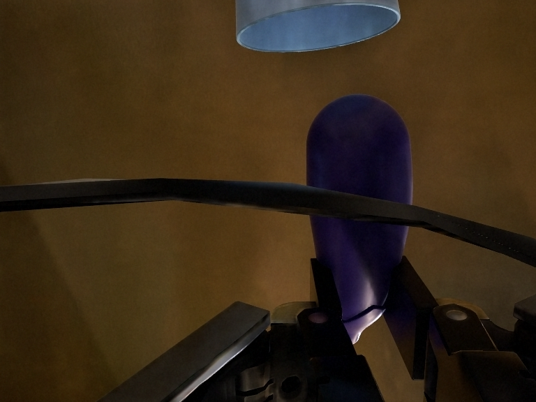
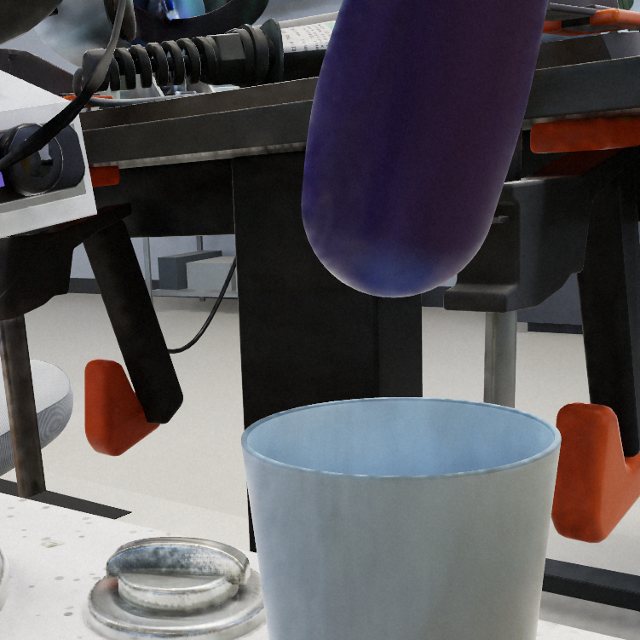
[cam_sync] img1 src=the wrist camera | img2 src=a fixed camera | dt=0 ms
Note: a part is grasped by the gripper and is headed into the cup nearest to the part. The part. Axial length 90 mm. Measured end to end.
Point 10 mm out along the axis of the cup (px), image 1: (320, 65)
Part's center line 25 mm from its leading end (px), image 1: (356, 178)
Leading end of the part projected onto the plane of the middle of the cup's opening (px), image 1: (348, 19)
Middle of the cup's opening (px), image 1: (317, 31)
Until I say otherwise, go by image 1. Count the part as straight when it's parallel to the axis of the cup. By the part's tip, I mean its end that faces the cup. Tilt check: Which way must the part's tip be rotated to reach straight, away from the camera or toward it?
The tip must be rotated 19° away from the camera.
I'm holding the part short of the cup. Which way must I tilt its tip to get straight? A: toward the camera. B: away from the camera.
B
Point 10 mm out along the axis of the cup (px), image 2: (393, 370)
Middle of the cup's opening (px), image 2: (393, 431)
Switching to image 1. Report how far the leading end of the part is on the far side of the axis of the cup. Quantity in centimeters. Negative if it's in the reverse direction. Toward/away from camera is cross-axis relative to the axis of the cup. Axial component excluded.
-0.77
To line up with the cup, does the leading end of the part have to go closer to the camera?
No
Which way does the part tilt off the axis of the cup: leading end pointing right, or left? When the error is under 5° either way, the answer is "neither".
neither
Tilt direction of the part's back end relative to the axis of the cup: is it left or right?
Left
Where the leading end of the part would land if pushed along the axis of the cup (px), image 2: (379, 413)
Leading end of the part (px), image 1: (355, 95)
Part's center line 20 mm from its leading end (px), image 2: (408, 172)
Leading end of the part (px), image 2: (377, 291)
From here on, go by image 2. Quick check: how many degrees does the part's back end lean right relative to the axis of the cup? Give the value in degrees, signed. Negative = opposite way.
+14
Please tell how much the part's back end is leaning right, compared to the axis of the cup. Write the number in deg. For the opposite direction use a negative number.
+14
